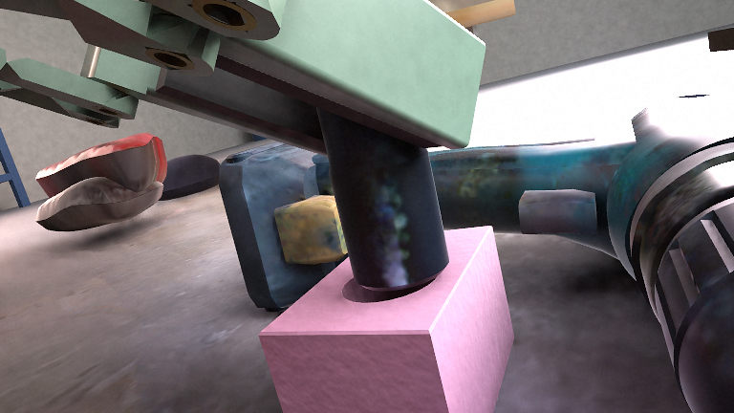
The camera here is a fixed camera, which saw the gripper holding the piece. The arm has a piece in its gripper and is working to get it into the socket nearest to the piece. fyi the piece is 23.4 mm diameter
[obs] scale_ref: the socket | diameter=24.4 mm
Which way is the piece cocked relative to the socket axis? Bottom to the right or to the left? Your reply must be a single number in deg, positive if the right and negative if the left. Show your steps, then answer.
Bottom at x=402, y=273
30 mm back along its center line: x=376, y=152
If it were straight, that would be at x=372, y=153
The difference has a component of 3.2 px to the right
At about 4.34 px/mm, that's 3.2 / 4.34 = 0.7 mm
Its upper end leans asin(0.7 / 30) = 1° that way, so its bottom points to the left
=> -1
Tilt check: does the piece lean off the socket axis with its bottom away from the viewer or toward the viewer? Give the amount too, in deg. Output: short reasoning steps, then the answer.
If it were straight, the piece would be seen about 70° from end-on
It's seen about 70° from end-on
Its upper end leans 70 - 70 = 0°
=> 0°
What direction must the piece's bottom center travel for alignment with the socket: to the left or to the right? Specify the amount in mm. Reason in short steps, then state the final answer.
Bottom at x=402, y=273, socket at x=389, y=279
Gap along the axis ≈ 1.2 mm
Pushed straight in, it lands at x=403, y=278
Its miss has a component of 13.8 px to the right
Scale that way ≈ 4.09 px/mm
Offset = 13.8 / 4.09 = 3.4 mm
=> 3.4 mm left
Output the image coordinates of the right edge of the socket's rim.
x=438, y=267
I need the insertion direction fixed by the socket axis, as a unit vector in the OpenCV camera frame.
[0.24, 0.95, 0.20]
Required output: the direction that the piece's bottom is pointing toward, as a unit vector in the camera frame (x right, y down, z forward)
[0.22, 0.96, 0.19]
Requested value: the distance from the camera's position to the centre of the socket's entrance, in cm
12.1 cm
